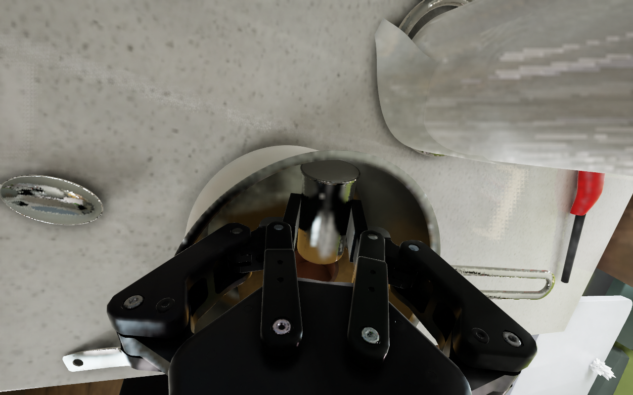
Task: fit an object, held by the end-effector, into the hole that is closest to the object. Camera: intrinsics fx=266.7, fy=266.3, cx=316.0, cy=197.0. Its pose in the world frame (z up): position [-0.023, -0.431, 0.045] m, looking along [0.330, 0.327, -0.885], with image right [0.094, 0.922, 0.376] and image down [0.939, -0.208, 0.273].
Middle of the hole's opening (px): [311, 265]
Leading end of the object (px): [320, 248]
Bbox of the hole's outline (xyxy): [287, 246, 335, 287]
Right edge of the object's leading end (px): [343, 251]
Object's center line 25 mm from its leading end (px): [324, 219]
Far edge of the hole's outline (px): [313, 246]
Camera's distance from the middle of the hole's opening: 19.0 cm
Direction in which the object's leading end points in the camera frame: [-0.09, 0.87, 0.49]
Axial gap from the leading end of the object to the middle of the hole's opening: 8.9 mm
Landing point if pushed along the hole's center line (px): [319, 256]
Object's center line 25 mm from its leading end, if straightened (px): [323, 224]
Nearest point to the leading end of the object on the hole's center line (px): [312, 258]
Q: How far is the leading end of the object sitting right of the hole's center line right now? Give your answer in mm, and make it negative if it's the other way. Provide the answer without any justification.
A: 4.8
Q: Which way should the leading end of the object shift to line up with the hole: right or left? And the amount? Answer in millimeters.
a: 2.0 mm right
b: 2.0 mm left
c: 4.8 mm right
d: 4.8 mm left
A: d
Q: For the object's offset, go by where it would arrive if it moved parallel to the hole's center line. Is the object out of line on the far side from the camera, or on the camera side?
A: On the far side from the camera, 8.3 mm.
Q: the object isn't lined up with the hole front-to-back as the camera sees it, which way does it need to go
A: forward, toward the camera
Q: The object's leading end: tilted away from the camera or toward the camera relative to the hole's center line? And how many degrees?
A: Toward, 12°
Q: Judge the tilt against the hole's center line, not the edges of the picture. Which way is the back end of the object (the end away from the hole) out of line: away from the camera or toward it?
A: Away from the camera
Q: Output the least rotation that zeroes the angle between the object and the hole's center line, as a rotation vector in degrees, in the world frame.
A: [2, 11, 5]
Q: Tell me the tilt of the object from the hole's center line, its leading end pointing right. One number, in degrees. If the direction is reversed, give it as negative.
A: 0
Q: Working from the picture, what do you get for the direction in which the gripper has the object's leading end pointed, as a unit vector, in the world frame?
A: [0.97, -0.10, -0.23]
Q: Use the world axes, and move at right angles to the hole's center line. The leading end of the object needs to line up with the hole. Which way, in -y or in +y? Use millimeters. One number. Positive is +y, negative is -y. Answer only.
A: -8.1
